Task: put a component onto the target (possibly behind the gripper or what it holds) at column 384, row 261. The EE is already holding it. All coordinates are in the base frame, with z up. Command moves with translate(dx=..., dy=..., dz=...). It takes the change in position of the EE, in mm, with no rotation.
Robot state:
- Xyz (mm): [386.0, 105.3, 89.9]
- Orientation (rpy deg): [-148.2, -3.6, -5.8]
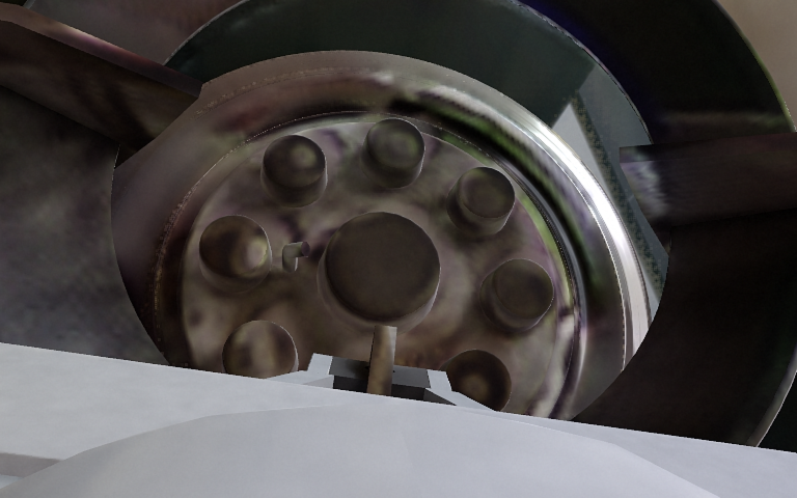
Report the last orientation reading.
[-148.2, -3.6, -5.8]
